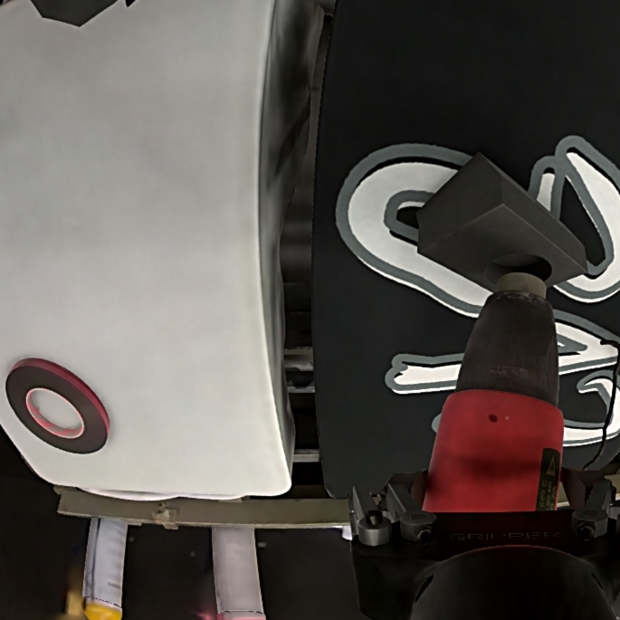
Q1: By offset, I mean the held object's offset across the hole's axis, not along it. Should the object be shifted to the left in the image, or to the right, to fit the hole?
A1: It should be shifted to the left.
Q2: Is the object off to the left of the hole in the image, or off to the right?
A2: It's off to the right.
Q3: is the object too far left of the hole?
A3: no
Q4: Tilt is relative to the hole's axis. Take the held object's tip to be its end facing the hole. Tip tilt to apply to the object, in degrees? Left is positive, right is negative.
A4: +9.5°
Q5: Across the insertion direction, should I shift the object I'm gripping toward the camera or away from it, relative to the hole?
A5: I should shift it away from the camera.
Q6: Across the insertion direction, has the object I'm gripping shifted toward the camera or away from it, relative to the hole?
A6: It has shifted toward the camera.
